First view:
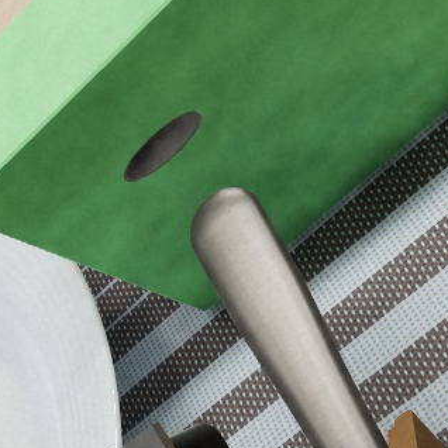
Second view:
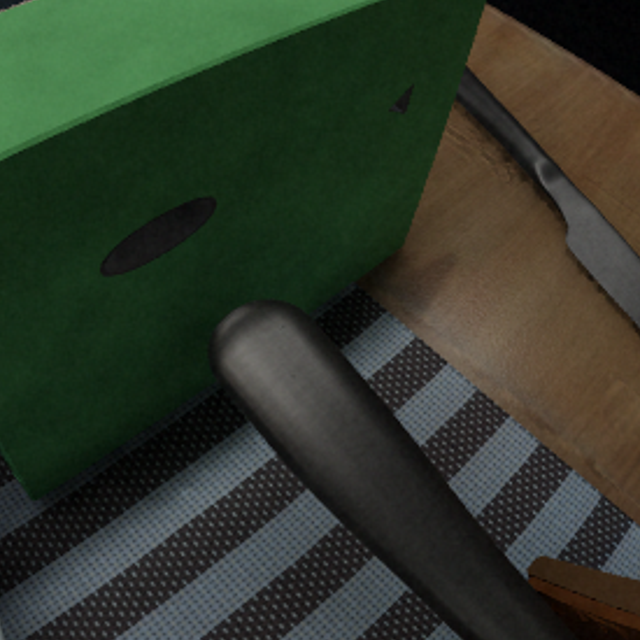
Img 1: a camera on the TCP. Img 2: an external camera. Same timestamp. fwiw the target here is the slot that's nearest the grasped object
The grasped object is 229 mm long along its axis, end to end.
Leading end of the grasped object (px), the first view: [210, 197]
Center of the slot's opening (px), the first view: [161, 147]
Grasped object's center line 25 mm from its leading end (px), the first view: [259, 285]
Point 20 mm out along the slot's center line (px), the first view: [193, 208]
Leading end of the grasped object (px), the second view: [234, 310]
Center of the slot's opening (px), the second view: [160, 236]
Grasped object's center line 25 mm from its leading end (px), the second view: [330, 427]
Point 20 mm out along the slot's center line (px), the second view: [236, 313]
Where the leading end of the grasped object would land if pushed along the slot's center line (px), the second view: [173, 248]
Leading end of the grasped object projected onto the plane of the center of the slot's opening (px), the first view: [183, 147]
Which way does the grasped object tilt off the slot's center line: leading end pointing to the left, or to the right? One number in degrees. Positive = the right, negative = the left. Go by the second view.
6
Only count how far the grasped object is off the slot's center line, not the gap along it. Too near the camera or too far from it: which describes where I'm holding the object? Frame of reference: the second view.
Too far from it.
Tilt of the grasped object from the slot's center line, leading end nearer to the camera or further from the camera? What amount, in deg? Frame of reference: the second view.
6° nearer
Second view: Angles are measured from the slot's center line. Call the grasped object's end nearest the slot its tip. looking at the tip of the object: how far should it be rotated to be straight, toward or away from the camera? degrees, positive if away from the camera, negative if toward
+6°
